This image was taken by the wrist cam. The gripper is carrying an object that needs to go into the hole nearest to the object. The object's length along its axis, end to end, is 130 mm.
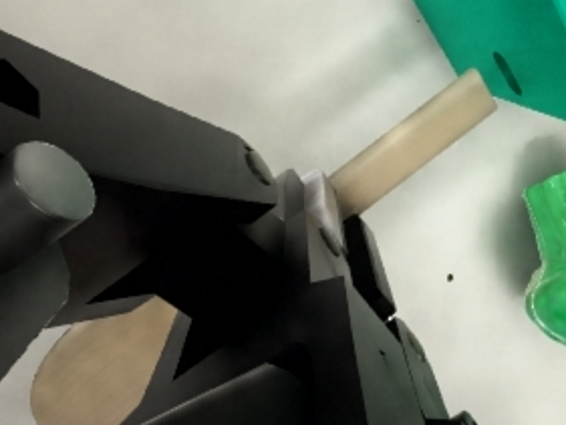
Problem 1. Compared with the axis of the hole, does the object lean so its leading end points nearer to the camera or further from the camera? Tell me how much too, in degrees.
0°
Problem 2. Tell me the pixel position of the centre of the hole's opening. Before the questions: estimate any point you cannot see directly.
(507, 74)
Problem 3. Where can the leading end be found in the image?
(486, 87)
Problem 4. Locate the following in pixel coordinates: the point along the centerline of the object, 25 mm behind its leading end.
(412, 144)
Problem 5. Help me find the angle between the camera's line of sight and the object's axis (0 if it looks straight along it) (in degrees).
71
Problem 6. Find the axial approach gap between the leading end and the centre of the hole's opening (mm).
7
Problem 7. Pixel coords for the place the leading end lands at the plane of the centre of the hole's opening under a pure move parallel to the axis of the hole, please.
(505, 72)
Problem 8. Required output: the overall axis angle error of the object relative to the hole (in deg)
0
